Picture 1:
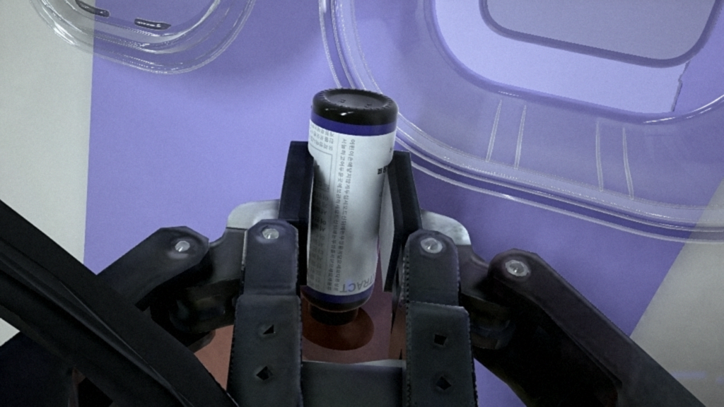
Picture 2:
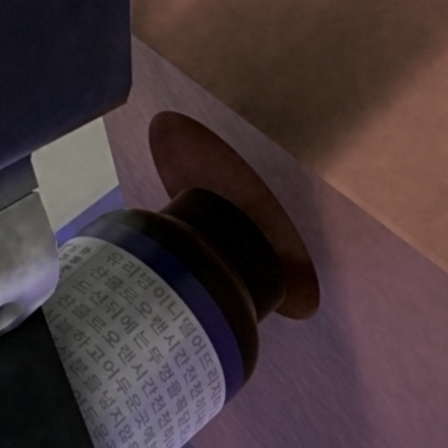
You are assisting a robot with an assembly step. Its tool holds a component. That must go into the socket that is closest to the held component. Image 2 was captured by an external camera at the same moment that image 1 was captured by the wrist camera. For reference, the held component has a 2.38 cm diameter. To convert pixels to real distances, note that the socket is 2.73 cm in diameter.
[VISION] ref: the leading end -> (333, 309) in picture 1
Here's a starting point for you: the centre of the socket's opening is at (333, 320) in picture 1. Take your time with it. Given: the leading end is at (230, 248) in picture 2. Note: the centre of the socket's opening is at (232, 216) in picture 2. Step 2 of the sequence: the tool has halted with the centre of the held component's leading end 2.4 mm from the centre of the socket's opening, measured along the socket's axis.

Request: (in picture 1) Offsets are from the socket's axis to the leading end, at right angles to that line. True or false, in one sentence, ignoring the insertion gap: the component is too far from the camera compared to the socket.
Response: True, it is too far from the camera.
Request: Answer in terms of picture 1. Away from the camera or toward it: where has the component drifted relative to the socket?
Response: Away from it
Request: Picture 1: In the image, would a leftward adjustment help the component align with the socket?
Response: No
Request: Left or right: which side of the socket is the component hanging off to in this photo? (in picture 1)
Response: left
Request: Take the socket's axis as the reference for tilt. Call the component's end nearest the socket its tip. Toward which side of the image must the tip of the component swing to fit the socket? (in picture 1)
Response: Left
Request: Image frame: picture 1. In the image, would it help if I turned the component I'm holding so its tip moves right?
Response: No
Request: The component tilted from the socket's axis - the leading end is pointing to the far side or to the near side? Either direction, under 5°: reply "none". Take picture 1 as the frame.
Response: none
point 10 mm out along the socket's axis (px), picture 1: (340, 295)
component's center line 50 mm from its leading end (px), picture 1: (348, 166)
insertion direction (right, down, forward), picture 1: [-0.25, 0.87, 0.42]
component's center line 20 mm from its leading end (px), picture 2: (102, 362)
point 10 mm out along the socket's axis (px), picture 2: (162, 270)
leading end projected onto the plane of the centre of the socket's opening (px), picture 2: (246, 235)
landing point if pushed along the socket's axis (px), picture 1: (331, 315)
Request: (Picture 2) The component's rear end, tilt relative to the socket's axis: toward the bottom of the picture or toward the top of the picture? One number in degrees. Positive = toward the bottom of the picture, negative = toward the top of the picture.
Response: 3.3
